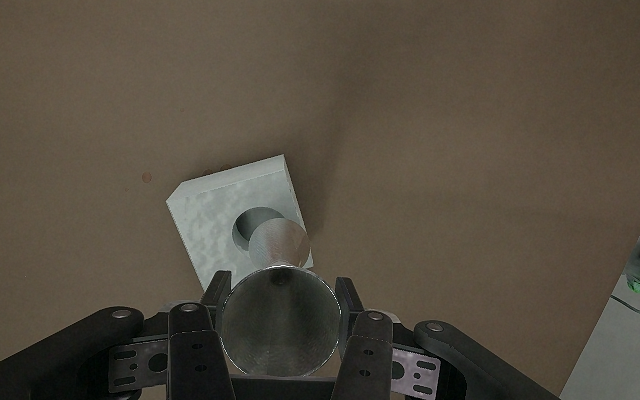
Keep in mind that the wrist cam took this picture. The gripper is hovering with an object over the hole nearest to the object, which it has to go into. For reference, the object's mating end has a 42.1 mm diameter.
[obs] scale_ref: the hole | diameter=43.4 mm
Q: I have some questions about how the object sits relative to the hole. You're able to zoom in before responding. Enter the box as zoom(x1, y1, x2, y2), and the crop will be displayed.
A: zoom(180, 110, 470, 400)
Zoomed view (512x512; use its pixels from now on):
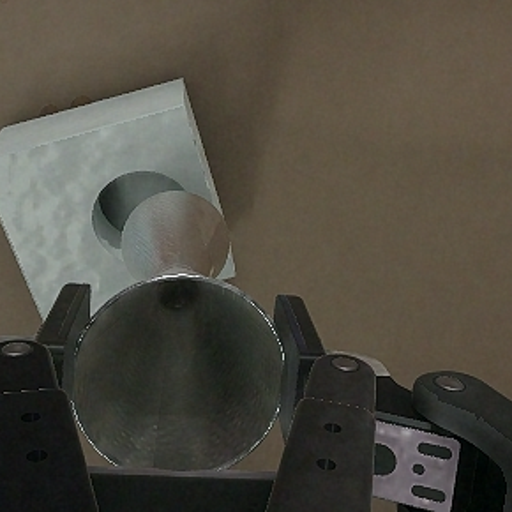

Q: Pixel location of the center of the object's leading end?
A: x=175, y=243

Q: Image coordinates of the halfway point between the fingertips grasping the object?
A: x=182, y=326

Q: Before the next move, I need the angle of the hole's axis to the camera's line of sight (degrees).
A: 24.3 deg

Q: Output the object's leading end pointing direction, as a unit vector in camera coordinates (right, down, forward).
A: [-0.11, -0.13, 0.98]

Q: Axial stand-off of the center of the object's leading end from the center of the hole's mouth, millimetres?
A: 25.7 mm

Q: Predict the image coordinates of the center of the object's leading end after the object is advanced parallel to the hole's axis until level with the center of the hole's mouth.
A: x=175, y=216

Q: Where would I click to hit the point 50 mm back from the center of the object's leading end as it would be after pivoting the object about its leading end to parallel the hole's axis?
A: x=176, y=313

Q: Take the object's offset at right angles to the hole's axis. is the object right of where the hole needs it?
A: yes

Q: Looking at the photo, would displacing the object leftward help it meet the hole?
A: Yes

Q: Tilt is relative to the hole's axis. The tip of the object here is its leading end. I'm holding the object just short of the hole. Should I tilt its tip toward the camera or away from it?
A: Toward the camera.

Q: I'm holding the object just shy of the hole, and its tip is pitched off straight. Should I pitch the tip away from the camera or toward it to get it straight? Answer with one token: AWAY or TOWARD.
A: TOWARD

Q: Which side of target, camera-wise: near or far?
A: Near.
